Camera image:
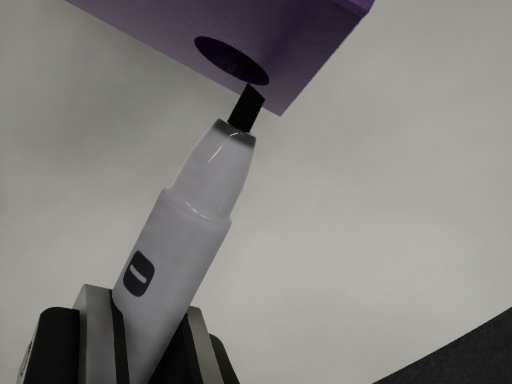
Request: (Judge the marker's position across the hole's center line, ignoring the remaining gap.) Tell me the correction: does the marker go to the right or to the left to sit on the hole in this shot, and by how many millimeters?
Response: To the left, 6.7 millimeters
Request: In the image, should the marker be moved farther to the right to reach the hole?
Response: No
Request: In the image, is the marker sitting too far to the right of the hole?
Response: Yes
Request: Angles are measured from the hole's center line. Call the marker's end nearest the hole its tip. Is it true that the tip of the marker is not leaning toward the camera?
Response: No
